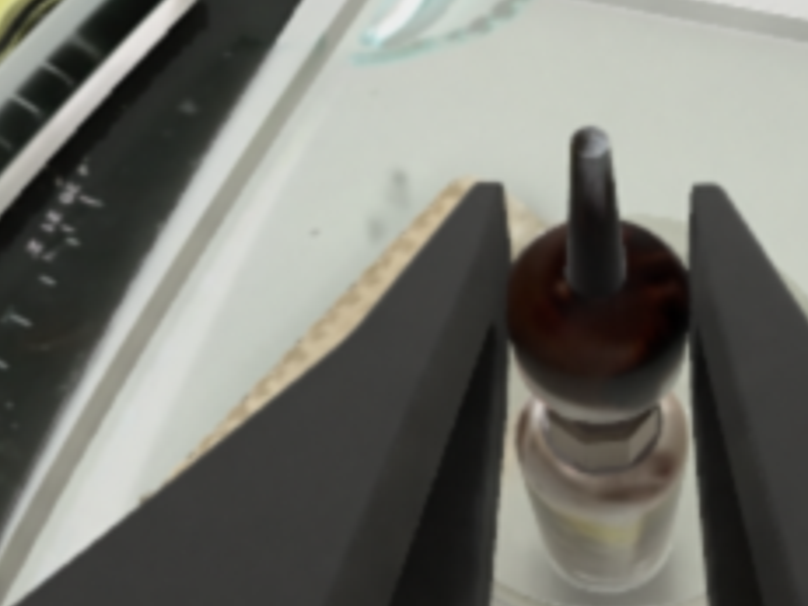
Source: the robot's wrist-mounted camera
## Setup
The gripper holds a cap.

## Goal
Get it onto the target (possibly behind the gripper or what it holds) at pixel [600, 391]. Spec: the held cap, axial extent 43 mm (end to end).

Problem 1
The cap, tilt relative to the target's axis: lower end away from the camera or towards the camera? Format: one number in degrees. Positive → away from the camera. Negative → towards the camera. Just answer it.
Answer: +1
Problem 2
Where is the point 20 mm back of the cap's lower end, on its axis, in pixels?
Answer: [595, 268]
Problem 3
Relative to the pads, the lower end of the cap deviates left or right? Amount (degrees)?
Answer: 0 degrees
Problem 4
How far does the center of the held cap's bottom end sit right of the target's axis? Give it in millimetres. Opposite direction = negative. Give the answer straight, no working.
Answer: +0.3
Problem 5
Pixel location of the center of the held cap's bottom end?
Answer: [600, 348]
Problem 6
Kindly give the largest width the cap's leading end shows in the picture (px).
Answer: 172
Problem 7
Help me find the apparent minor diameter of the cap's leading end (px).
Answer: 152
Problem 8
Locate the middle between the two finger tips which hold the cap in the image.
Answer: [598, 223]
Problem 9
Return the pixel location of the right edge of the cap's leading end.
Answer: [685, 342]
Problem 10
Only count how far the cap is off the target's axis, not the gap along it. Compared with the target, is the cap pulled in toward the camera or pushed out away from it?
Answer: Pulled in
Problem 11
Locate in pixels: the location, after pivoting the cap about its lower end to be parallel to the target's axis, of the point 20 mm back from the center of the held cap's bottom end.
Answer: [595, 265]
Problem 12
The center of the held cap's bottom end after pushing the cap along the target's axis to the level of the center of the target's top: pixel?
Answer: [603, 401]
